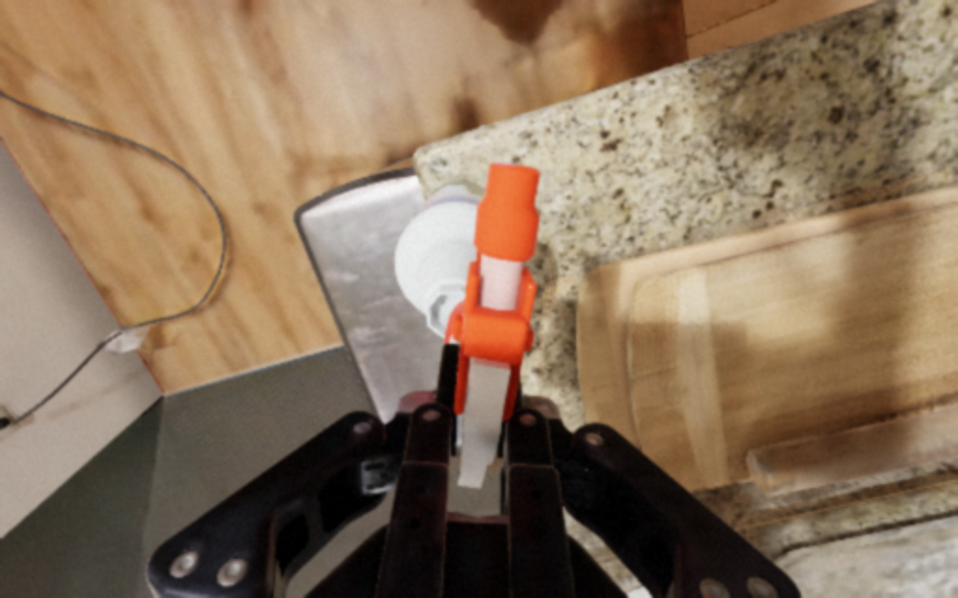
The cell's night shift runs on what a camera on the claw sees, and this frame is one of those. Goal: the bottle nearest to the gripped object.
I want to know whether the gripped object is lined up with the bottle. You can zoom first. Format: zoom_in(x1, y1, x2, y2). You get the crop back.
zoom_in(350, 230, 570, 450)
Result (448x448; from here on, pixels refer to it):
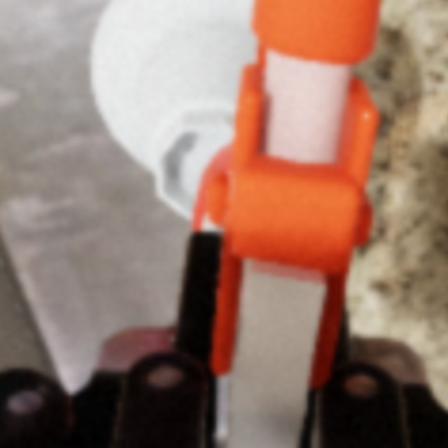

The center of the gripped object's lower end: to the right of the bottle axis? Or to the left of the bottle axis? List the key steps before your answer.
Leading end at (269, 199), bottle at (207, 173)
Gap along the axis ≈ 21.7 mm
Pushed straight on, it lands at (267, 163)
Its miss has a component of 59.9 px to the right
Scale that way ≈ 4.03 px/mm
Offset = 59.9 / 4.03 = 14.9 mm
=> Right

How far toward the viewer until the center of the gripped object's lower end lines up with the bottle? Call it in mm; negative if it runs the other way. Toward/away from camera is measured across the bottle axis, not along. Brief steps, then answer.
Leading end at (269, 199), bottle at (207, 173)
Gap along the axis ≈ 21.7 mm
Pushed straight on, it lands at (267, 163)
Its miss has a component of 10.9 px toward the viewer
Scale that way ≈ 3.72 px/mm
Offset = 10.9 / 3.72 = 2.9 mm
=> -2.9

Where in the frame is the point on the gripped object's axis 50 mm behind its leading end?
(266, 318)

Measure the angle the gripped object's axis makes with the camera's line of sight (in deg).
25°

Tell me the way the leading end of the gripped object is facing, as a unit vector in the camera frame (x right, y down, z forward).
[0.02, -0.36, 0.93]
